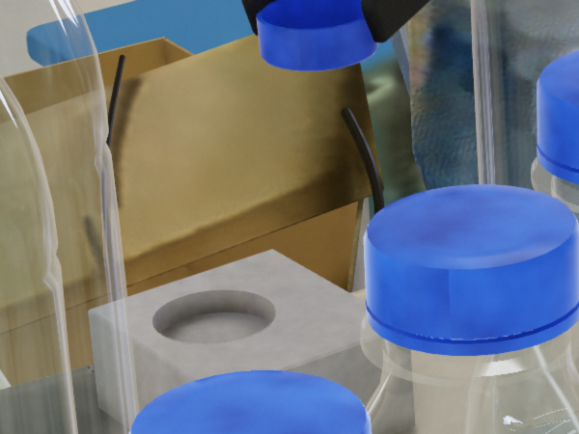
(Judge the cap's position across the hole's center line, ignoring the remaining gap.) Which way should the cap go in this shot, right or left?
It should go left.
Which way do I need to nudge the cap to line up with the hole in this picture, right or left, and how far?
Left, 32 mm
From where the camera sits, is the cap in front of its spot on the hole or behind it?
in front
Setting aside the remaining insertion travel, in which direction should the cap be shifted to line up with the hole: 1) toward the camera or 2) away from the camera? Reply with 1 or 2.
2
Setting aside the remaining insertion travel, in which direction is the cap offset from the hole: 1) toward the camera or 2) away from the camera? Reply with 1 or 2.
1
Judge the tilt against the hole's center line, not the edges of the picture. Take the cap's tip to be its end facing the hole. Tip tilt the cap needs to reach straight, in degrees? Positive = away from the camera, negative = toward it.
+2°
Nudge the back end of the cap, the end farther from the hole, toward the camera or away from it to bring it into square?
Toward the camera
